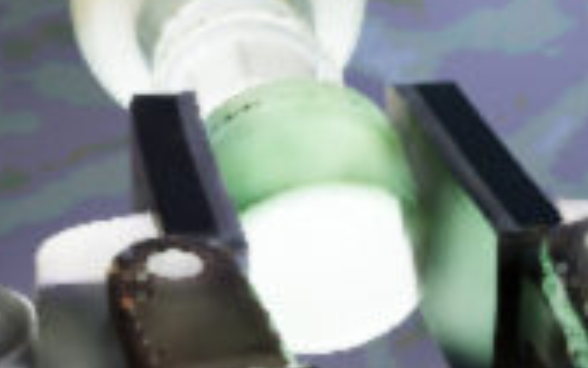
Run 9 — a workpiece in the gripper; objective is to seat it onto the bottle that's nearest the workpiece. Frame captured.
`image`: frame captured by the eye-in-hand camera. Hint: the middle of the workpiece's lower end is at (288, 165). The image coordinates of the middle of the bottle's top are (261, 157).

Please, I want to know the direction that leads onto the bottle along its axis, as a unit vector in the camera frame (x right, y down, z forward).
[0.08, -0.27, 0.96]
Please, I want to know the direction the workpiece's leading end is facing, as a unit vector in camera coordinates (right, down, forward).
[0.00, -0.50, 0.87]
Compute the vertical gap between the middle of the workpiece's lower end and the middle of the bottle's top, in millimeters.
3.9 mm
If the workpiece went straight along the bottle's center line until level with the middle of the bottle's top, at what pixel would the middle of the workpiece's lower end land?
(284, 152)
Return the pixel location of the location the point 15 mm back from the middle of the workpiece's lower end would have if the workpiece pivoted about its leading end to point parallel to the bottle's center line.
(306, 220)
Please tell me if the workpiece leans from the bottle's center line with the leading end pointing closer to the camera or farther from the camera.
Closer
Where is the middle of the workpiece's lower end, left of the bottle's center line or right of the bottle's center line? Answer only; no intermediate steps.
Right
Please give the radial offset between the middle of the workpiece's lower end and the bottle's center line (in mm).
2.8 mm
